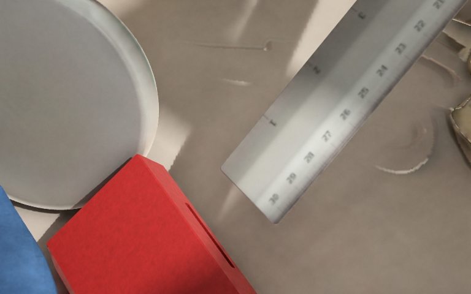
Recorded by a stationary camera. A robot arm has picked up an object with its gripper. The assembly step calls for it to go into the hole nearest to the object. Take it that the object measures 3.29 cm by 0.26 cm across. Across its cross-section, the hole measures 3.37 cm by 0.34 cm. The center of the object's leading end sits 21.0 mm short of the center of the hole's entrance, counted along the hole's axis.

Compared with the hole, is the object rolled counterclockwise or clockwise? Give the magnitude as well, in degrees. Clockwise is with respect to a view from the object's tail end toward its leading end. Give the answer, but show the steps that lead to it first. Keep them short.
Across its leading end, its midline runs from [219, 169] to [276, 225]
Matched to the hole, that would run from [220, 169] to [275, 225]
So it's rolled about 2° counterclockwise
So: counterclockwise, 2 degrees
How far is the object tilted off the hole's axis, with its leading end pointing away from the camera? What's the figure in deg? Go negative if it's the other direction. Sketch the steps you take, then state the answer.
If it were straight, the object would be seen about 80° from end-on
It's seen about 79° from end-on
Its tail end leans 80 - 79 = 1° toward the camera, so its leading end points away from the camera
So: 1
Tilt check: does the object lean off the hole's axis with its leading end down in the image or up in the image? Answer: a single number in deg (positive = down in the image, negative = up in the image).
7
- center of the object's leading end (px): [246, 196]
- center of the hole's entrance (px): [209, 234]
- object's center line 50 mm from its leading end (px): [333, 93]
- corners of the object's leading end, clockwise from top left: [217, 168], [220, 169], [277, 226], [274, 225]
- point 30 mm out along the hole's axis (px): [265, 180]
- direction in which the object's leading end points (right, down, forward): [-0.63, 0.77, 0.15]
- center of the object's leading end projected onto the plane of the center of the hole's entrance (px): [207, 234]
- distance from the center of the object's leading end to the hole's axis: 2.3 mm
